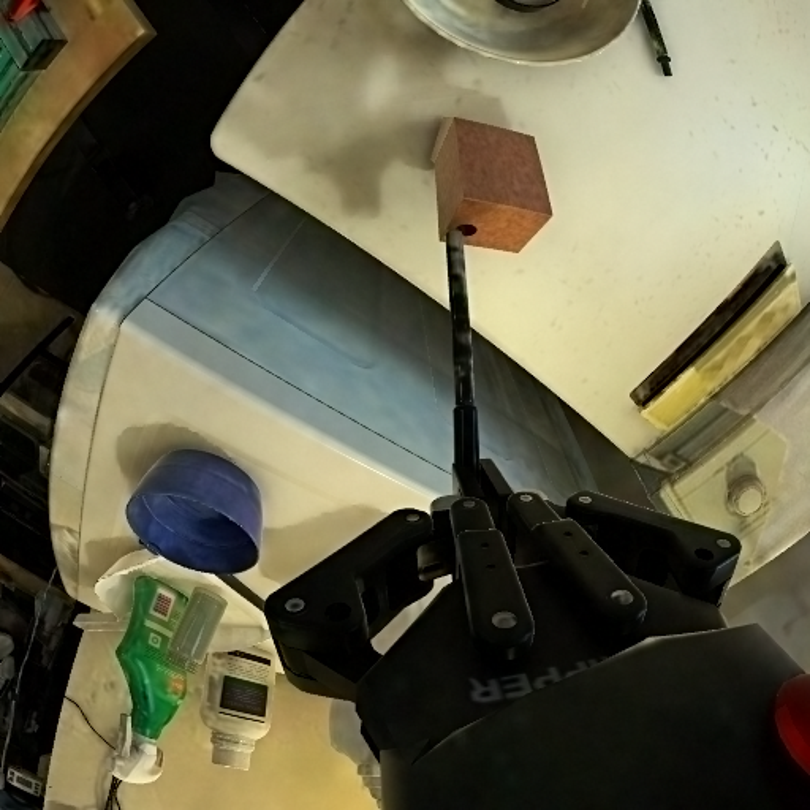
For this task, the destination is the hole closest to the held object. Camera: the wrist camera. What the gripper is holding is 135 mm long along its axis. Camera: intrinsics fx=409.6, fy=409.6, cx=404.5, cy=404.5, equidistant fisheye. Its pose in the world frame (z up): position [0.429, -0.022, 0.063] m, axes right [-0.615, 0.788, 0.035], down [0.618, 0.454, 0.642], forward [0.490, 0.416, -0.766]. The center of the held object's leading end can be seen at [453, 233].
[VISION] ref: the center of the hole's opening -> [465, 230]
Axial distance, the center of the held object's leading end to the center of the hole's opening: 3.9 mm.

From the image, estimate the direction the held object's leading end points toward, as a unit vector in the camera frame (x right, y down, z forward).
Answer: [-0.02, -0.99, 0.16]

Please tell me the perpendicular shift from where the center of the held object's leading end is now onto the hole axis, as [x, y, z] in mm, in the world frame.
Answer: [-2.2, 6.7, -1.9]

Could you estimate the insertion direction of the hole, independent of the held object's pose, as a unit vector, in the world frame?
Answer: [-0.52, -0.39, -0.76]

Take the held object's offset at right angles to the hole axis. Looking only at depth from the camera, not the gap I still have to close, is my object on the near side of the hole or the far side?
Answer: It's on the near side.

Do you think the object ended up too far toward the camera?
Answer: Yes

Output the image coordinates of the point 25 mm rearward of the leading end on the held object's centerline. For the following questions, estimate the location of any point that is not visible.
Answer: [457, 278]

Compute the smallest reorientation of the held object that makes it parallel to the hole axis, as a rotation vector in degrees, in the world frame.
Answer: [0, 0, -1]

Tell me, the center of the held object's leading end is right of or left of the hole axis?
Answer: left

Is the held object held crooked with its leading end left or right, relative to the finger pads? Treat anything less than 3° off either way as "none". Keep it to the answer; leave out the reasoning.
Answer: none

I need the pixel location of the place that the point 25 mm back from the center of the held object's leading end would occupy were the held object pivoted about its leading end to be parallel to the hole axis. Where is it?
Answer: [456, 278]

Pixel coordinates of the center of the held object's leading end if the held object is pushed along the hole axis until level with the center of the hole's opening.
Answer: [453, 226]

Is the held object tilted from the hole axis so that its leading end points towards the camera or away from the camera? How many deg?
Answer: 0°
